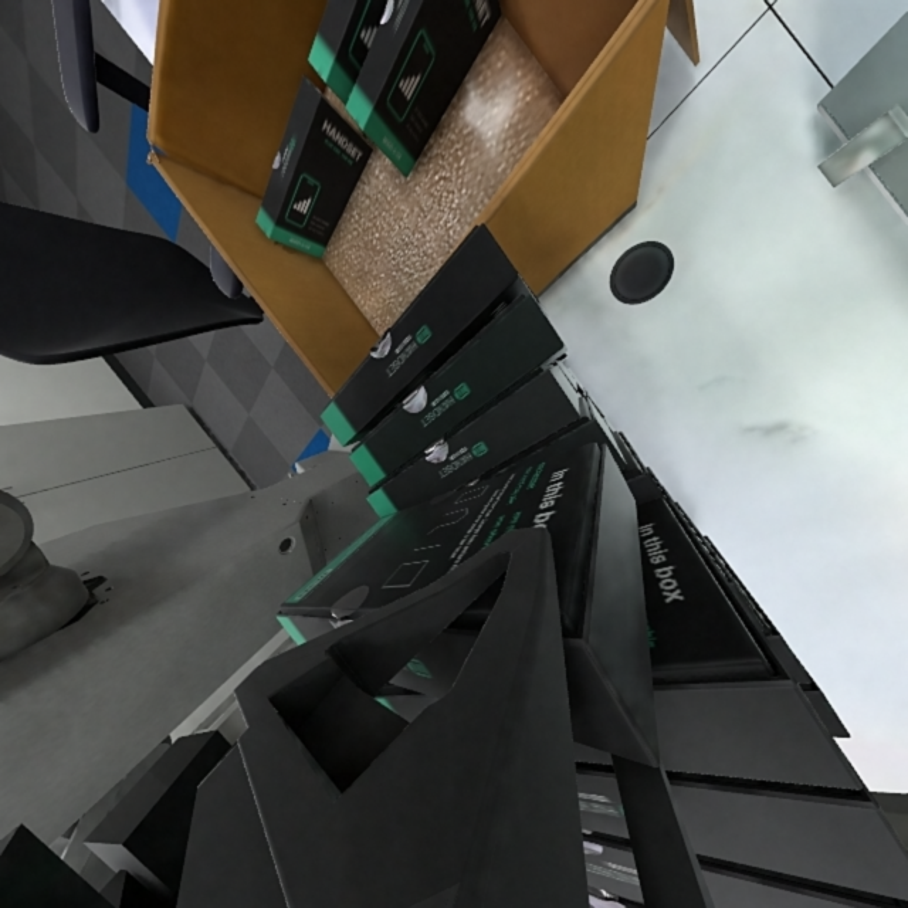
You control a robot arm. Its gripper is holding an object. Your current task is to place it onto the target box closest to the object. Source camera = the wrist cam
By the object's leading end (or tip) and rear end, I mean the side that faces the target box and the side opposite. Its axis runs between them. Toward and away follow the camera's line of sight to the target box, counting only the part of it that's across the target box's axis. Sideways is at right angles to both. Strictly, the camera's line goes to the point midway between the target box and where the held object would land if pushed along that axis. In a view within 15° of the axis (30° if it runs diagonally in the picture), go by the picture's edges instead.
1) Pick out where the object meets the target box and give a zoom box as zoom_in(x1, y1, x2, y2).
zoom_in(230, 250, 710, 730)
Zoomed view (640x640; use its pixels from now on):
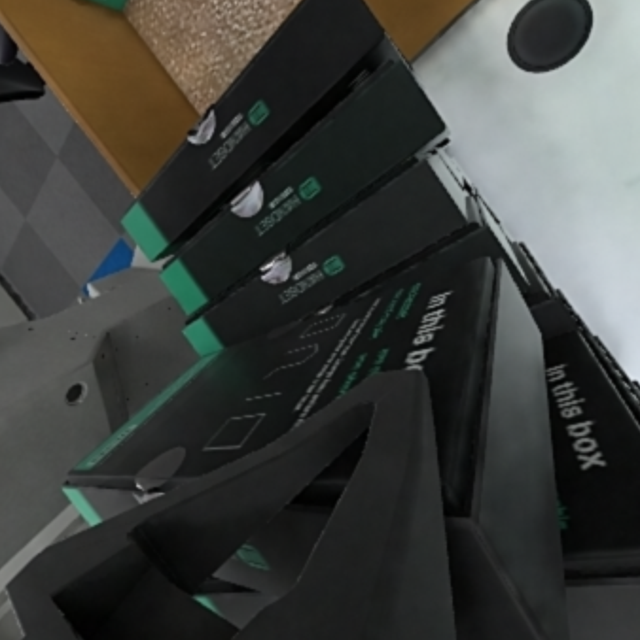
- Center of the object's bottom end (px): (324, 346)
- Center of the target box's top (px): (339, 340)
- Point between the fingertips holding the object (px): (444, 442)
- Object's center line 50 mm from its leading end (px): (277, 409)
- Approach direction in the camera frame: [0.39, -0.31, 0.87]
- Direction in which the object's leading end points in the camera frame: [0.47, -0.41, 0.78]
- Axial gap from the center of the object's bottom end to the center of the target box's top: 0.0161 m
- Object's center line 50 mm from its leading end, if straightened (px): (287, 402)
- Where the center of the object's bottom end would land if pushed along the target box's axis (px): (333, 332)
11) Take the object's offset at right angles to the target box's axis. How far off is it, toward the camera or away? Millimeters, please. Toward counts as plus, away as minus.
+2.1 mm
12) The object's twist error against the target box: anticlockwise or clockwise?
The twist error is clockwise.
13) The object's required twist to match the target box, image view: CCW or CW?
CCW
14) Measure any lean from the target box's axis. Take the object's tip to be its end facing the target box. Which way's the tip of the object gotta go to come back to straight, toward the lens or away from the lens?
Away
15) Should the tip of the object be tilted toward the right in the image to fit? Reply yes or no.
no
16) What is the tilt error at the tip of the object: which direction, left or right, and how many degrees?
Right, 2°
